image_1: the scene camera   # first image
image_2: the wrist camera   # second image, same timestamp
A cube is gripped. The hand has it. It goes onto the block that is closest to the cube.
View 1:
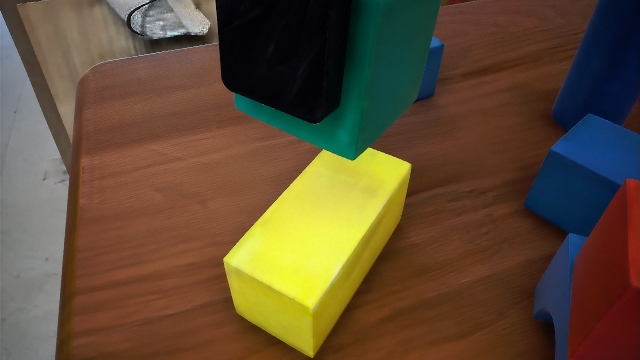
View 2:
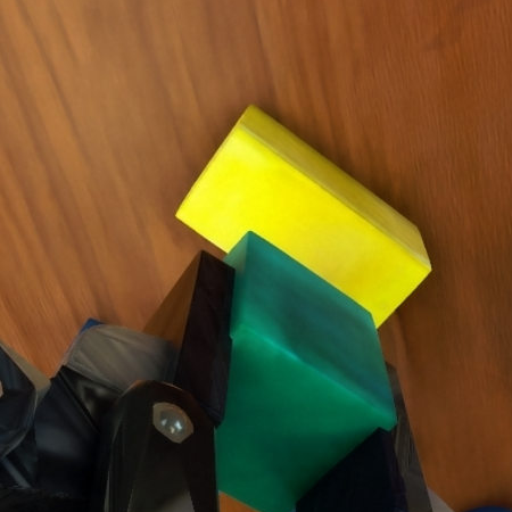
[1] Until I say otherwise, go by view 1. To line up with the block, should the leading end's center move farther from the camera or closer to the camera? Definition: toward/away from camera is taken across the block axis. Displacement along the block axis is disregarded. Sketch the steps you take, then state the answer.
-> View 1: leading end at (329, 104), block at (326, 206)
View 2: leading end at (265, 322), block at (303, 243)
Let g be the gap along the axis, d the offset away from view 1's camera, and s the offset to the right in view 1
s ≈ 0.5 mm
In view 1 it looks 21.9 mm out along the axis: 0.67 g + 0.74 d = 21.9
In view 2 it looks -6.6 mm across the axis (right is positive): 1.0 d - 0.08 s = -6.6
Solving: g = 39.9 mm, d = -6.6 mm
So: farther

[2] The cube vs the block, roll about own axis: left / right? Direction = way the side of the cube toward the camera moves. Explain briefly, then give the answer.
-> Across its leading end, its midline runs from (276, 82) to (389, 128)
Matched to the block, that would run from (275, 83) to (390, 127)
So it's rolled about 2° left
So: left

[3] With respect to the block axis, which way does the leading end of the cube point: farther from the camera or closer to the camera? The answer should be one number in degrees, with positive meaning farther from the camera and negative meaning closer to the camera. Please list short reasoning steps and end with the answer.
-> If it were straight, the cube would be seen about 55° from end-on
It's seen about 59° from end-on
Its tail end leans 59 - 55 = 4° farther from the camera, so its leading end points closer to the camera
So: -4
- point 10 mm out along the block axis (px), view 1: (326, 181)
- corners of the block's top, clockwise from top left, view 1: (336, 134), (413, 163), (312, 310), (220, 258)
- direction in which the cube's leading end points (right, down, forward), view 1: [-0.07, 0.75, 0.65]
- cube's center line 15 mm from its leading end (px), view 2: (264, 371)
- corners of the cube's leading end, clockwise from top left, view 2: (249, 226), (373, 312), (279, 403), (160, 331)
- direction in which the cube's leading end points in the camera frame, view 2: [0.03, -0.50, 0.87]
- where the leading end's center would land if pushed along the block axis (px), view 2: (277, 242)
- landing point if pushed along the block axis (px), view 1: (328, 223)

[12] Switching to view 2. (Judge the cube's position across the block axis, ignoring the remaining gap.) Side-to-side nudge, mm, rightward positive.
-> 6.6 mm

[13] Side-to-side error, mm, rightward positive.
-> -6.6 mm
